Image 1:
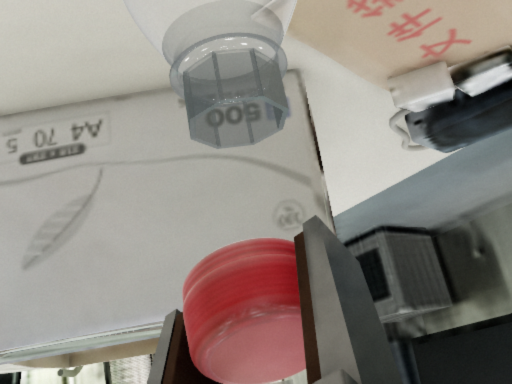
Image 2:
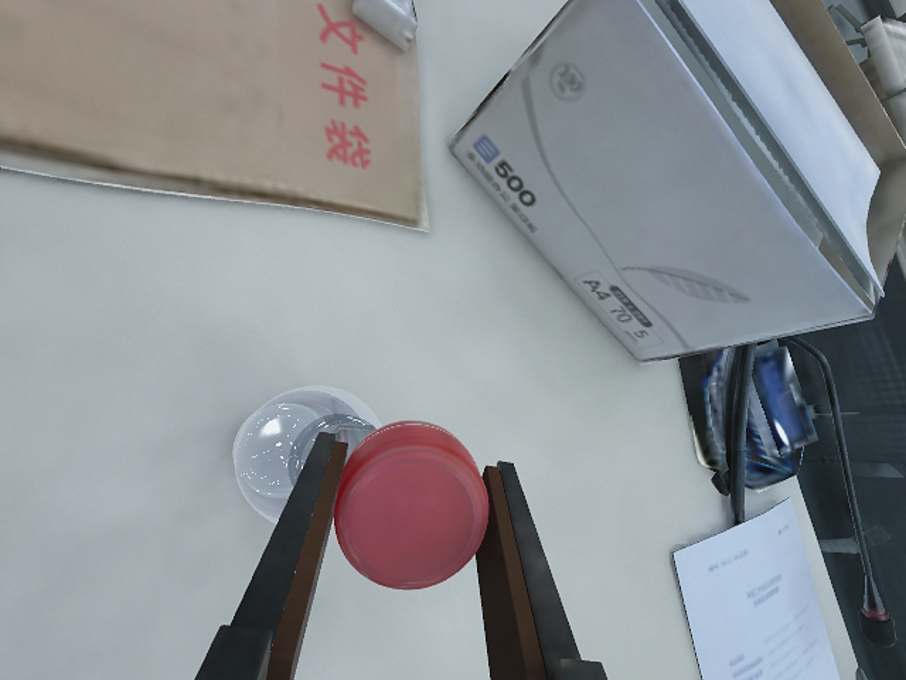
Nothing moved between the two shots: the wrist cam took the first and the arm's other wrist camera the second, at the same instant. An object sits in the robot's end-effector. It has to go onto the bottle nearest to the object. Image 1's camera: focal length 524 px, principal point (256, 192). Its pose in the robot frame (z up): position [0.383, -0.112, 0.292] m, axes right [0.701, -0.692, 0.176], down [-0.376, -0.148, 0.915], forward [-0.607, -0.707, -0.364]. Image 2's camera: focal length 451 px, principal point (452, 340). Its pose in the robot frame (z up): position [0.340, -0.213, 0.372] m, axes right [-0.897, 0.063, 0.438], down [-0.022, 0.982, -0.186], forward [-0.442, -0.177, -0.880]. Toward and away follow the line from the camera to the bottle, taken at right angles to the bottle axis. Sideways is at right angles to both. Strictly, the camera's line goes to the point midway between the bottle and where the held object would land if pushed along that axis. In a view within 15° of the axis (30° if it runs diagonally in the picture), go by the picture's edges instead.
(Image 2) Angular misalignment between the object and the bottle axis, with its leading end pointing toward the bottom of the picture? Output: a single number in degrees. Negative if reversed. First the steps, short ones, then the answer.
Leading end at (409, 485)
10 mm back along its center line: (411, 503)
If it were straight, that would be at (426, 489)
The difference has a component of 17.0 px toward the bottom of the picture
At about 4.91 px/mm, that's 17.0 / 4.91 = 3.5 mm
Its tail end leans asin(3.5 / 10) = 20° that way, so its leading end points toward the top of the picture
So: -20

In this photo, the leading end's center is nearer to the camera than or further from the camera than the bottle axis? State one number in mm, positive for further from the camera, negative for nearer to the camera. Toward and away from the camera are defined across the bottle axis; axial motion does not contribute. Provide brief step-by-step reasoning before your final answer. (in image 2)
Image 2: leading end at (409, 485), bottle at (354, 465)
Image 1: leading end at (251, 282), bottle at (238, 124)
Let g be the gap along the axis, d the offset away from image 2's camera, and s the offset downward in image 2
s ≈ 1.6 mm
In image 2 it looks 13.8 mm out along the axis: 0.25 g + 0.97 d - 0.02 s = 13.8
In image 1 it looks 36.1 mm out along the axis: 0.88 g + 0.18 d - 0.45 s = 36.1
Solving: g = 41.1 mm, d = 3.7 mm
So: 3.7

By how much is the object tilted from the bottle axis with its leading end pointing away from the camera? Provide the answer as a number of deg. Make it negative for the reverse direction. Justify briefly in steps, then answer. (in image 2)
Leading end at (409, 485)
10 mm back along its center line: (411, 503)
If it were straight, that would be at (426, 489)
The difference has a component of 9.0 px nearer to the camera
At about 4.26 px/mm, that's 9.0 / 4.26 = 2.1 mm
Its tail end leans asin(2.1 / 10) = 12° that way, so its leading end points further from the camera
So: 12

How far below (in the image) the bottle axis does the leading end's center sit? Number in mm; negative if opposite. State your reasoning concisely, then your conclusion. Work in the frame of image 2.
Leading end at (409, 485), bottle at (354, 465)
Gap along the axis ≈ 41.3 mm
Pushed straight on, it lands at (363, 472)
Its miss has a component of 5.3 px toward the bottom of the picture
Scale that way ≈ 3.33 px/mm
Offset = 5.3 / 3.33 = 1.6 mm
So: 1.6

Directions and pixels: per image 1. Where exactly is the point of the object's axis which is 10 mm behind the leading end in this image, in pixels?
(260, 319)

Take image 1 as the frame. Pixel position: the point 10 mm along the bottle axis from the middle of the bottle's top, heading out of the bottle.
(245, 158)

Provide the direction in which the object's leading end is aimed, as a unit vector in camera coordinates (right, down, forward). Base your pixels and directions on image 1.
[-0.20, -0.68, 0.70]

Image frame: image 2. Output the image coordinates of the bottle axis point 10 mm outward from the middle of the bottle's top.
(362, 467)

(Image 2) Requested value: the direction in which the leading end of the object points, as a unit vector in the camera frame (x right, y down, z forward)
[-0.14, -0.08, 0.99]

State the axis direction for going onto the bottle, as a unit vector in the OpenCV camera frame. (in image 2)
[-0.44, 0.19, 0.88]

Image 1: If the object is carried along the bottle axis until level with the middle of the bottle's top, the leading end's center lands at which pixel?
(223, 127)
